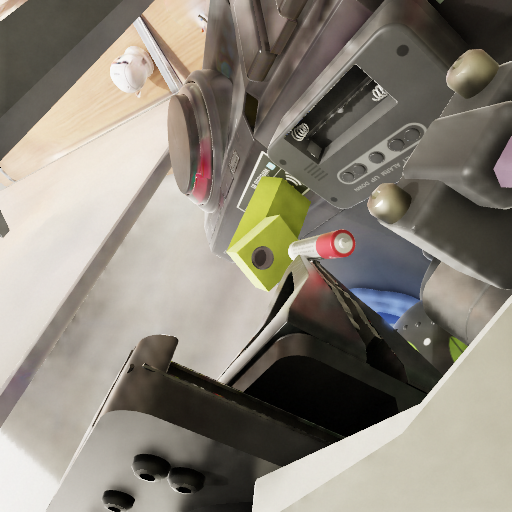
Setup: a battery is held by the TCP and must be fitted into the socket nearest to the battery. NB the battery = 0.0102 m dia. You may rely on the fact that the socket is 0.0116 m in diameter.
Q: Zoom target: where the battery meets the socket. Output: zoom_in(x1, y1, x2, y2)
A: zoom_in(240, 170, 370, 300)
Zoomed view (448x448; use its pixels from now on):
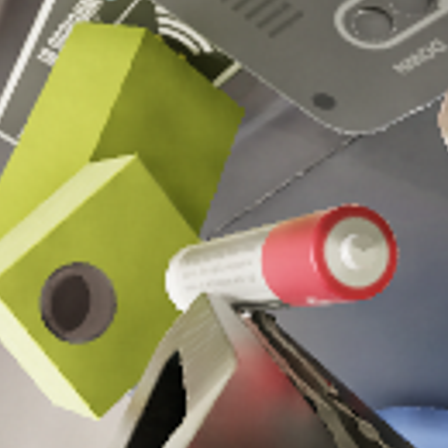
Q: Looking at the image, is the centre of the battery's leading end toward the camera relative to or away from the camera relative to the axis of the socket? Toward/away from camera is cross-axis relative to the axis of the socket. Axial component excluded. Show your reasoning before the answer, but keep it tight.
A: Leading end at (199, 281), socket at (78, 303)
Gap along the axis ≈ 27.5 mm
Pushed straight in, it lands at (126, 277)
Its miss has a component of 45.9 px away from the camera
Scale that way ≈ 5.77 px/mm
Offset = 45.9 / 5.77 = 8.0 mm
Answer: away
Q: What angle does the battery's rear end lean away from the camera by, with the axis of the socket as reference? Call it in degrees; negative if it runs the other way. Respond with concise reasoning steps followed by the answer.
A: Leading end at (199, 281)
30 mm back along its center line: (298, 262)
If it were straight, that would be at (310, 287)
The difference has a component of 13.2 px toward the camera
At about 7.59 px/mm, that's 13.2 / 7.59 = 1.7 mm
Its rear end leans asin(1.7 / 30) = 3° that way, so its leading end points away from the camera
Answer: -3
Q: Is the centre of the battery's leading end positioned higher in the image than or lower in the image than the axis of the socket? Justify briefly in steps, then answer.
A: Leading end at (199, 281), socket at (78, 303)
Gap along the axis ≈ 27.5 mm
Pushed straight in, it lands at (126, 277)
Its miss has a component of 30.2 px up in the image
Scale that way ≈ 6.16 px/mm
Offset = 30.2 / 6.16 = 4.9 mm
Answer: higher
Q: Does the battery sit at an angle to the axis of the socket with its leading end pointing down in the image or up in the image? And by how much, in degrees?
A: 5° down
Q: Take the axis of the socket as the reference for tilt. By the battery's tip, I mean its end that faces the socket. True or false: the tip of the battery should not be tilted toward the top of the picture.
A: False
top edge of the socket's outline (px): (81, 267)
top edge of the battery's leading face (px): (201, 244)
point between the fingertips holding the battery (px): (216, 340)
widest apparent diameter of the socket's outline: 72 px
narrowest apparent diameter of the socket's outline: 67 px
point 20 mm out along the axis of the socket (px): (124, 308)
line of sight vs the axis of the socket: 20°
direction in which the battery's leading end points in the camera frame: [-0.26, 0.06, 0.96]
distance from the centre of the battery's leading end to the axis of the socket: 9.3 mm
